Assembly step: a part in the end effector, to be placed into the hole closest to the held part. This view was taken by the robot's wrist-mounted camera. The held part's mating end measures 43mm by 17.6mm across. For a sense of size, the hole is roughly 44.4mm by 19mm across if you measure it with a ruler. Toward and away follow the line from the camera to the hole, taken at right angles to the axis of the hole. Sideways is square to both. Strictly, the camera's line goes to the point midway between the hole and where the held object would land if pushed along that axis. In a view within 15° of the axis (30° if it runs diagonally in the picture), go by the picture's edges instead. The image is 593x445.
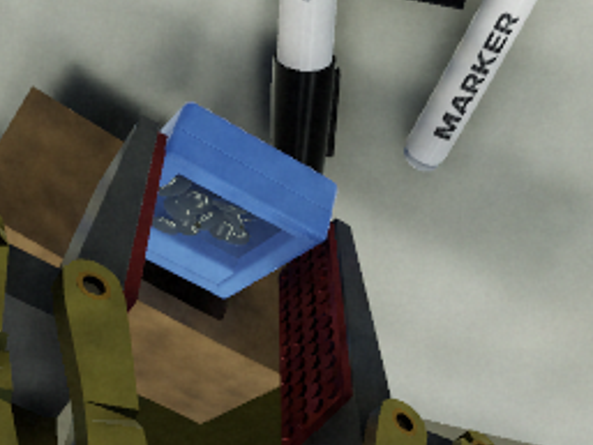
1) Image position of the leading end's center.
(168, 242)
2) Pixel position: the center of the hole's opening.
(164, 259)
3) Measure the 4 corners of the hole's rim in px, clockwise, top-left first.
(107, 195), (237, 269), (222, 323), (84, 247)
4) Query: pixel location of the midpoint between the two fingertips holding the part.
(224, 210)
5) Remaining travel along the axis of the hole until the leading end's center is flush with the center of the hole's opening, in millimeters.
2.7 mm
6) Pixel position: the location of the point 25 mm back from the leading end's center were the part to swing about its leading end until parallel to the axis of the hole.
(212, 203)
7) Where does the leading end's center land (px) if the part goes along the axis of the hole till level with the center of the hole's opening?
(164, 246)
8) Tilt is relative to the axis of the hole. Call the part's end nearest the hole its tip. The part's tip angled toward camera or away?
away
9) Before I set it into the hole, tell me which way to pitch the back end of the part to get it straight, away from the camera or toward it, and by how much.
Away from the camera by 8.2°
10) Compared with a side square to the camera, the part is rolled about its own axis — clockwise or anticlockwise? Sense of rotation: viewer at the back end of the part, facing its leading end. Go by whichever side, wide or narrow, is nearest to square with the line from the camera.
anticlockwise
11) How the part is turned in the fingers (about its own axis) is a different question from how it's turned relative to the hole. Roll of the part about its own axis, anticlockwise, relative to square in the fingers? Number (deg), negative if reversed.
-0.9
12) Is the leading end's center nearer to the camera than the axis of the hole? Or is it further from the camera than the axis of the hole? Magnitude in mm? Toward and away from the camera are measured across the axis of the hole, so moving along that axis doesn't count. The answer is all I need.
further, 3.0 mm
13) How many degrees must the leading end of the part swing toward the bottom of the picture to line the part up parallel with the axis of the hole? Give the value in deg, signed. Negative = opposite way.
1.4
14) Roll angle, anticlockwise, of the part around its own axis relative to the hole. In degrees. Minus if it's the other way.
1.4
